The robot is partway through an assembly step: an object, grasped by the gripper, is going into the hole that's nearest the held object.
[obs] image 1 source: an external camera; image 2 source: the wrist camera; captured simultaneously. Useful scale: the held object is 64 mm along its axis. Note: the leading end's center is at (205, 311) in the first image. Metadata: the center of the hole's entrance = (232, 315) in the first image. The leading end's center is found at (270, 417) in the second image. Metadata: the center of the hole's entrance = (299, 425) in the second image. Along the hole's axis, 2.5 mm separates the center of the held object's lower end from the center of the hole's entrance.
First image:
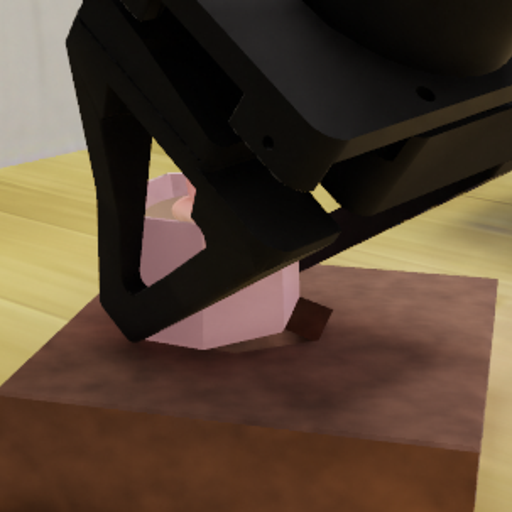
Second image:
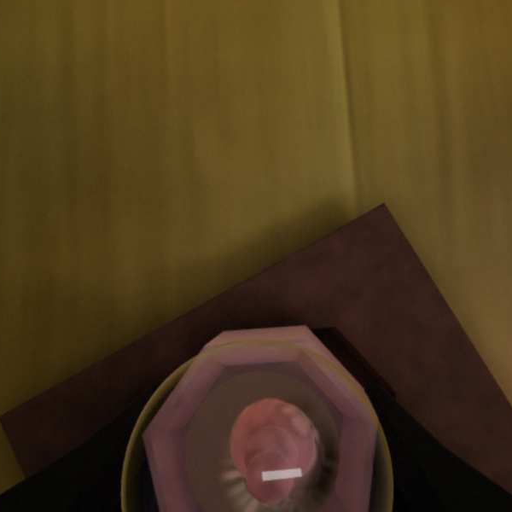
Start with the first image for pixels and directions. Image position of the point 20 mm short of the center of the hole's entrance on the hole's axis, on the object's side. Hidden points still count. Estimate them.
(234, 241)
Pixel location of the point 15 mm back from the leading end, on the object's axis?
(203, 256)
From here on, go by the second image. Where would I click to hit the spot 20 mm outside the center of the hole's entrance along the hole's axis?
(310, 441)
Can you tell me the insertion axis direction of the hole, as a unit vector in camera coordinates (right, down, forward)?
[-0.07, 0.21, 0.98]
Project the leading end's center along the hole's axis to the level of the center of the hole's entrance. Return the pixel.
(270, 416)
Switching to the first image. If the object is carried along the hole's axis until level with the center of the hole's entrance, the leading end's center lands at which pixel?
(205, 320)
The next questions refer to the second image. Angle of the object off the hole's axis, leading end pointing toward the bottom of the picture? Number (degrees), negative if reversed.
0
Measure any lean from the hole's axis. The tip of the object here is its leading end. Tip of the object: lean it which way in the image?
Left
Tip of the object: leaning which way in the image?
Right
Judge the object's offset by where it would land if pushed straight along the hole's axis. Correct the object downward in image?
Yes
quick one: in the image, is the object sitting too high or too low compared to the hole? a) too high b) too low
a
